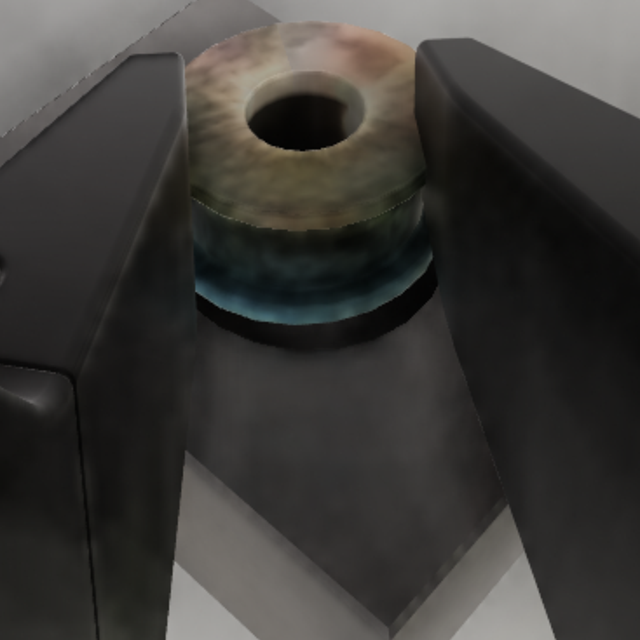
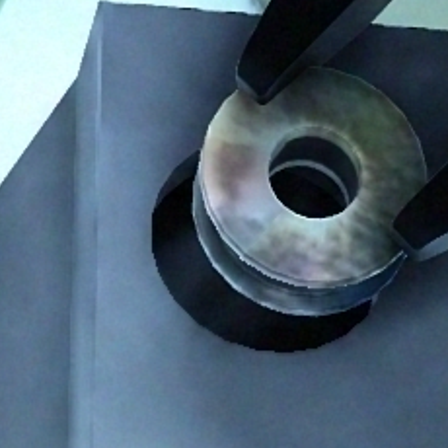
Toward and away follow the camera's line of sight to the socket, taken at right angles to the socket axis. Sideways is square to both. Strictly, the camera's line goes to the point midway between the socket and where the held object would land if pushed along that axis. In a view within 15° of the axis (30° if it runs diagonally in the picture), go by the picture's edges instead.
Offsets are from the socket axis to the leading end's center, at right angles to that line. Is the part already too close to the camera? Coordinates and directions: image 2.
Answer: No
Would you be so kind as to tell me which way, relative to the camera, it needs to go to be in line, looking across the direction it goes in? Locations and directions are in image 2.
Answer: Toward the camera
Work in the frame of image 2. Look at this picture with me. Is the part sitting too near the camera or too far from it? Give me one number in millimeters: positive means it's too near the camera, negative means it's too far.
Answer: -2 mm
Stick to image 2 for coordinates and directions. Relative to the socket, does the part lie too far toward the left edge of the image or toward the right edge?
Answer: It lies too far toward the right edge.
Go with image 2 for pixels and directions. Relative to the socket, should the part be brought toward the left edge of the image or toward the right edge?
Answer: It should be brought toward the left edge.
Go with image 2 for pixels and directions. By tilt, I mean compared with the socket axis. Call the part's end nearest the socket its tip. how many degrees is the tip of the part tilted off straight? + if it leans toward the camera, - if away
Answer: -8°
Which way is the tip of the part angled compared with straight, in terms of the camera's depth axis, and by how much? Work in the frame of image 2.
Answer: Away from the camera, 8°
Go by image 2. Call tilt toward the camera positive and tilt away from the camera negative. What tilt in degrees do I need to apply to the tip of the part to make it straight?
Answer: +8°
